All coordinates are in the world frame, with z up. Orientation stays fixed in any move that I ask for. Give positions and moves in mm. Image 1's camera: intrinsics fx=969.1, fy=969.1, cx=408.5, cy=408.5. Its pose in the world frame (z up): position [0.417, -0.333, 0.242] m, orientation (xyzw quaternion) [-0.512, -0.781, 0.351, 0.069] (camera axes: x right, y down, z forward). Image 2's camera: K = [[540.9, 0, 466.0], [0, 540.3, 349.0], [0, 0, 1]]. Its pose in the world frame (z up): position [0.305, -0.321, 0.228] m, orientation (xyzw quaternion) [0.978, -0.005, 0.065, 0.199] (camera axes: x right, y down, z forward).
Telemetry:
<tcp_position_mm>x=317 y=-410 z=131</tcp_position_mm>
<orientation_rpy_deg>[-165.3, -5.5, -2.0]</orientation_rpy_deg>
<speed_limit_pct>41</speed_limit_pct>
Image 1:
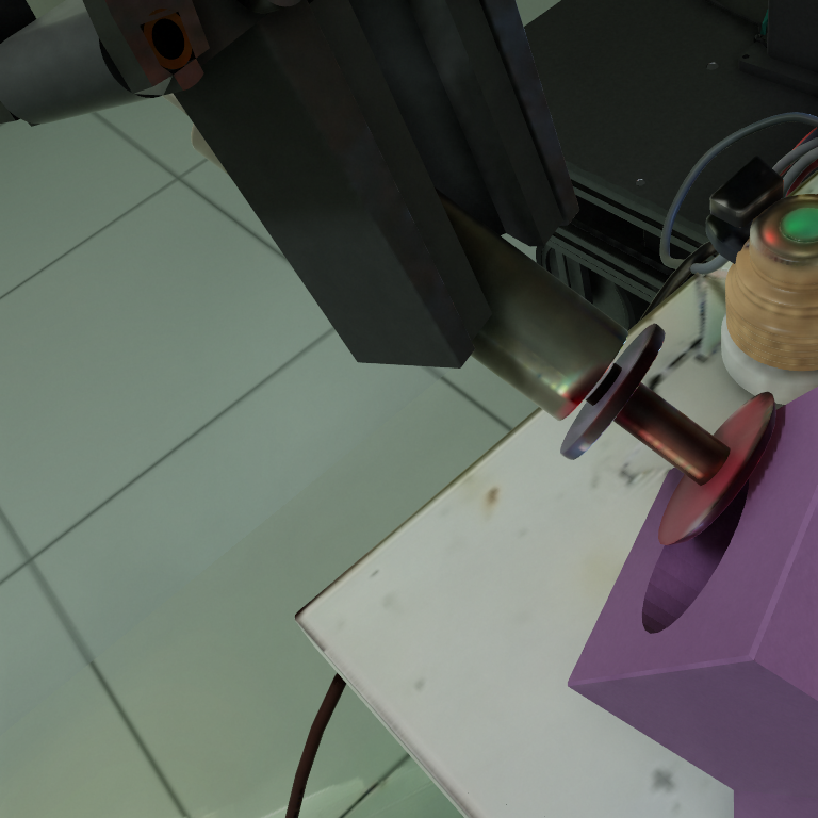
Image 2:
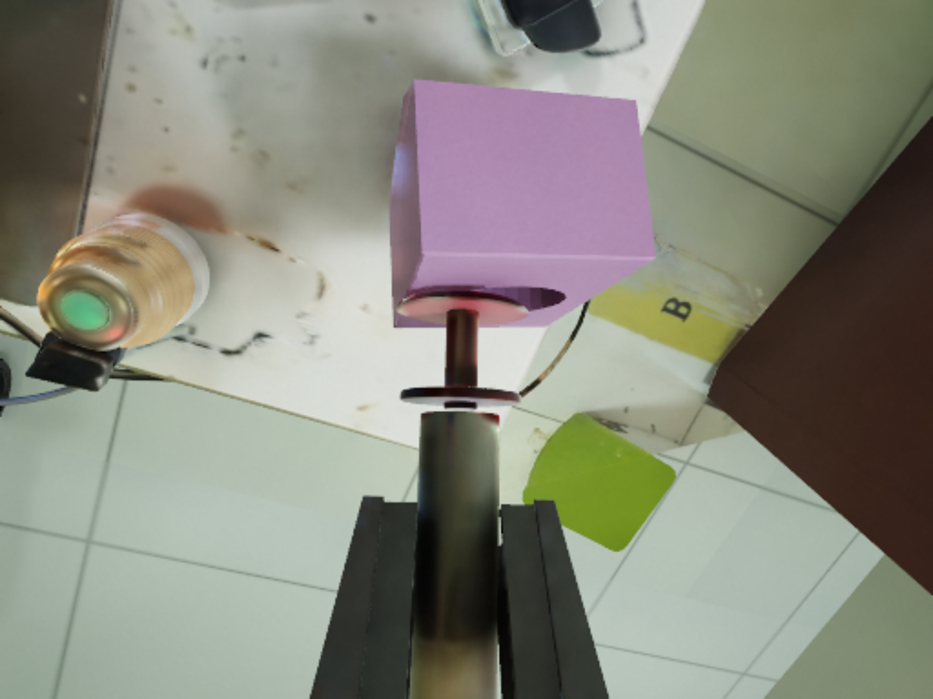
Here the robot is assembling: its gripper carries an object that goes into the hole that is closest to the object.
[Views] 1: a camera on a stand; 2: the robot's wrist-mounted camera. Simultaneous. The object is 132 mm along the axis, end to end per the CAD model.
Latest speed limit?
41%
